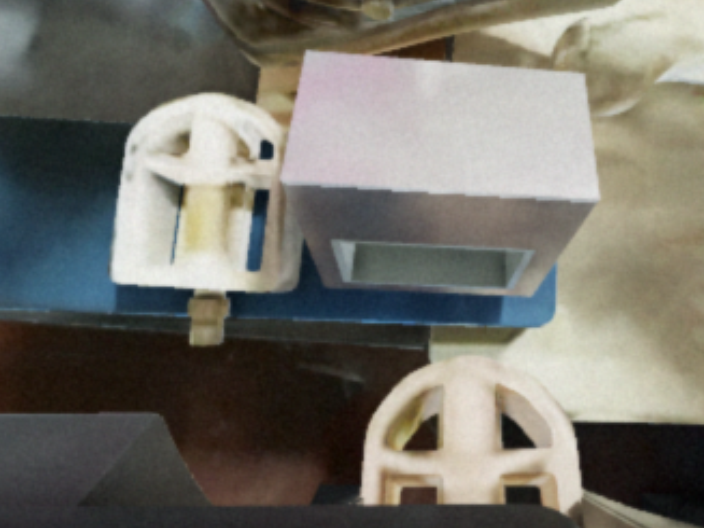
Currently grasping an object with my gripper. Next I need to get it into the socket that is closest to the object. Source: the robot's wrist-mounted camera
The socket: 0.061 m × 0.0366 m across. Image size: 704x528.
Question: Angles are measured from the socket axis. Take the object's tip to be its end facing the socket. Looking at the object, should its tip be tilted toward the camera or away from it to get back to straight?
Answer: toward
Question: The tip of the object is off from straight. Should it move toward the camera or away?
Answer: toward
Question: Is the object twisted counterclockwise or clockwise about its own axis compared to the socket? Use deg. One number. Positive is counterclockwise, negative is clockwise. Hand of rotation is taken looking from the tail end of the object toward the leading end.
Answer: 6
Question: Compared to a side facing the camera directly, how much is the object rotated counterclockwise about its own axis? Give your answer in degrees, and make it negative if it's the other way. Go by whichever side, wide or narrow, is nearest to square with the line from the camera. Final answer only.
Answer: -1
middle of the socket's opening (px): [431, 267]
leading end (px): [468, 371]
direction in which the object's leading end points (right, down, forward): [-0.01, -0.85, 0.53]
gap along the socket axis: 36.4 mm
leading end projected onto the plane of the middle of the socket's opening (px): [469, 267]
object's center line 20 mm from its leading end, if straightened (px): [468, 437]
